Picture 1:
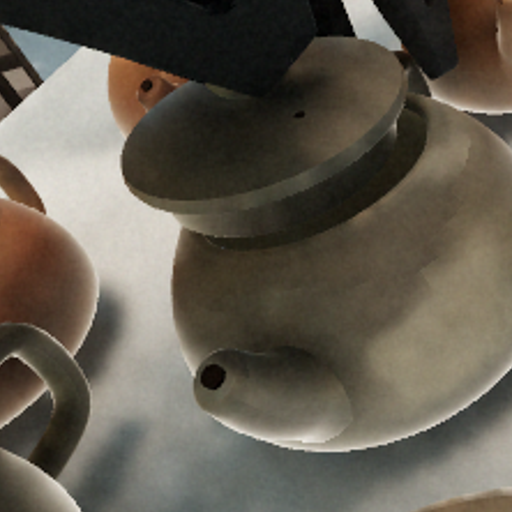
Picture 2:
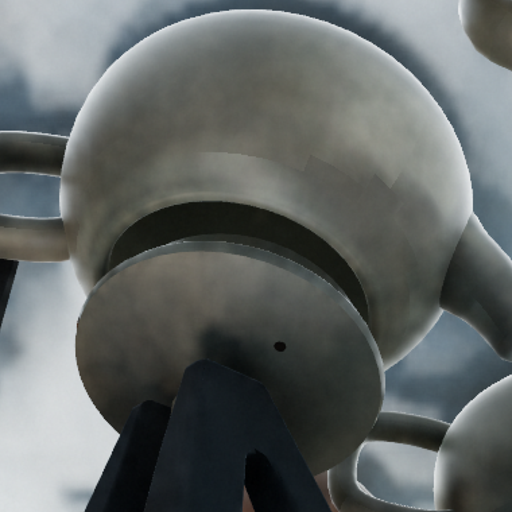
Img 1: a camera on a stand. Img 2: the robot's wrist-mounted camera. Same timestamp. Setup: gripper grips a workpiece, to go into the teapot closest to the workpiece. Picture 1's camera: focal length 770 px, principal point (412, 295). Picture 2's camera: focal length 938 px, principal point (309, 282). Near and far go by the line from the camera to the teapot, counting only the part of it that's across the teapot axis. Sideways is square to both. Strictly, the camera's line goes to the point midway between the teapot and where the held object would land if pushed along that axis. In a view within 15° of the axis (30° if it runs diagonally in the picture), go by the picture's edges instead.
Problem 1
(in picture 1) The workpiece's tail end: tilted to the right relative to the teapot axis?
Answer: Yes
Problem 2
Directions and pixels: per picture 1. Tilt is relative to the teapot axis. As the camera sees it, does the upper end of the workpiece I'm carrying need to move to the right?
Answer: No
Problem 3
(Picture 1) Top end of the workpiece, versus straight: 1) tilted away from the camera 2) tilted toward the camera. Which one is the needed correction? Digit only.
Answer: 1
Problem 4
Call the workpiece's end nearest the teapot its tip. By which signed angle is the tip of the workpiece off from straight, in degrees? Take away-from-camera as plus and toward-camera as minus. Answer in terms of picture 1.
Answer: +4°
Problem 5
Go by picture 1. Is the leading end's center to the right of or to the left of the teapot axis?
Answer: Left
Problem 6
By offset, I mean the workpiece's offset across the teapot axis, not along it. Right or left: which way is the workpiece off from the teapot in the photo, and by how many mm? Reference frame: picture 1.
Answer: Left, 4.2 mm
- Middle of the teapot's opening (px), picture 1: (310, 165)
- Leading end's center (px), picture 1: (282, 161)
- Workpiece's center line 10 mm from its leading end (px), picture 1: (261, 113)
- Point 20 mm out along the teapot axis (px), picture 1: (259, 68)
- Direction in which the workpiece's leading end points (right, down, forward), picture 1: [0.24, 0.71, 0.66]
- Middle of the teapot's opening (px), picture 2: (235, 307)
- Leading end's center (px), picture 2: (239, 337)
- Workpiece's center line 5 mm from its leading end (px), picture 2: (233, 356)
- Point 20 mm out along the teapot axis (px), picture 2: (207, 396)
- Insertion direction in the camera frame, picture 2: [0.16, -0.67, 0.72]
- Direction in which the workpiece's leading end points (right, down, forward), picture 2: [0.15, -0.59, 0.79]
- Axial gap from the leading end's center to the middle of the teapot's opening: 2.9 mm
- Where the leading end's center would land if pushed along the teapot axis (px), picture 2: (243, 325)
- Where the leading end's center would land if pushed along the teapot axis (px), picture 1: (289, 174)
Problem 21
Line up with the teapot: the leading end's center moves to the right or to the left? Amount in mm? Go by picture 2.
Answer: 2.2 mm left
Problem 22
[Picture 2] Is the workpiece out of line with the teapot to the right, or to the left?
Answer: right
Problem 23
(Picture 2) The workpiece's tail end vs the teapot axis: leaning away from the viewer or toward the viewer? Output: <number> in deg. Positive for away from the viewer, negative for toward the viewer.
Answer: -6
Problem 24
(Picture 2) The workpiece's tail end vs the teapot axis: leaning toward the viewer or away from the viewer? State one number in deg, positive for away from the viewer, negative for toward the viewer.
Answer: -6
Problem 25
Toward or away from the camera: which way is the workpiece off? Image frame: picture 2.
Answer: Away from the camera
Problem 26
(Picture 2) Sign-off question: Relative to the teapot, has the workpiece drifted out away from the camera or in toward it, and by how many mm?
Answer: Out away from the camera, 3.7 mm
